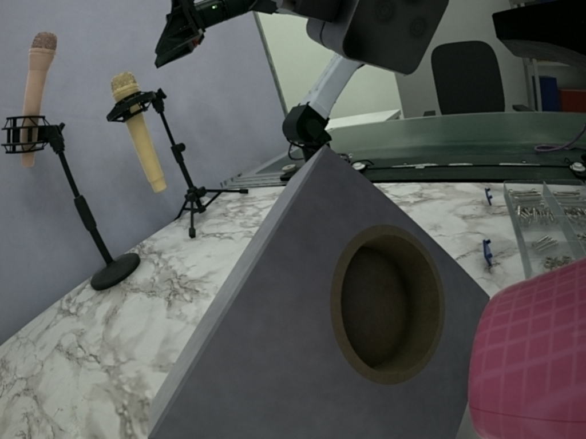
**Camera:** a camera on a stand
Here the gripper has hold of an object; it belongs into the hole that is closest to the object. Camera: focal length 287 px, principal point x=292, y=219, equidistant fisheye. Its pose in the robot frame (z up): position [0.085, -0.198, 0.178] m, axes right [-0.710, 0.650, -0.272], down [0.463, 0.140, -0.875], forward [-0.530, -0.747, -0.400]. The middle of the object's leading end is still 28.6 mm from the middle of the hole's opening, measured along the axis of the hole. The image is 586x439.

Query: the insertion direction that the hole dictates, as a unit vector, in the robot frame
[0.00, -0.87, -0.49]

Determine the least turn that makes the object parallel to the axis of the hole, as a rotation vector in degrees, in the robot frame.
[2, 0, 0]

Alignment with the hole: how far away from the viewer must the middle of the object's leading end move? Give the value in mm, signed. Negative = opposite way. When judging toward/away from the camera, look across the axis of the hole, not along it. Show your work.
Leading end at x=498, y=364, hole at x=398, y=303
Gap along the axis ≈ 28.6 mm
Pushed straight in, it lands at x=418, y=363
Its miss has a component of 21.3 px away from the viewer
Scale that way ≈ 2.11 px/mm
Offset = 21.3 / 2.11 = 10.1 mm
Final answer: -10.1

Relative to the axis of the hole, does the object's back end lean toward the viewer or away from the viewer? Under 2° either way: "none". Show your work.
If it were straight, the object would be seen about 66° from end-on
It's seen about 67° from end-on
Its back end leans 67 - 66 = 1° away from the viewer, so its leading end points toward the viewer
Final answer: none

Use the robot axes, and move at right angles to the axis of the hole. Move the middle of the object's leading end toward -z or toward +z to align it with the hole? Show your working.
Move toward the bottom of the picture ≈ -19.4 mm, along [0.69, 0.36, -0.63]
Move away from the viewer ≈ -10.1 mm, along [-0.73, 0.34, -0.60]
z: -19.4 × -0.63 + -10.1 × -0.6 = 18.3 mm
Final answer: +z

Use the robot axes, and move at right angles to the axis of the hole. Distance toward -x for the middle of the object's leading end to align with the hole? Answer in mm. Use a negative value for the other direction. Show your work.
Move toward the bottom of the picture ≈ -19.4 mm, along [0.69, 0.36, -0.63]
Move away from the viewer ≈ -10.1 mm, along [-0.73, 0.34, -0.60]
x: -19.4 × 0.69 + -10.1 × -0.73 = -6.0 mm
Final answer: 6.0

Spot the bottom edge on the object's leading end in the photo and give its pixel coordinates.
x=491, y=434

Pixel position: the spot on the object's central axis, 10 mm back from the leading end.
x=533, y=363

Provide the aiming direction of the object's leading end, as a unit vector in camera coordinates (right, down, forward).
[-0.45, 0.29, 0.85]

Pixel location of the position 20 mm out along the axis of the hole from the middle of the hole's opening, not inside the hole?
x=452, y=294

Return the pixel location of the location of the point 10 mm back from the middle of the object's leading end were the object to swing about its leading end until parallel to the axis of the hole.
x=533, y=363
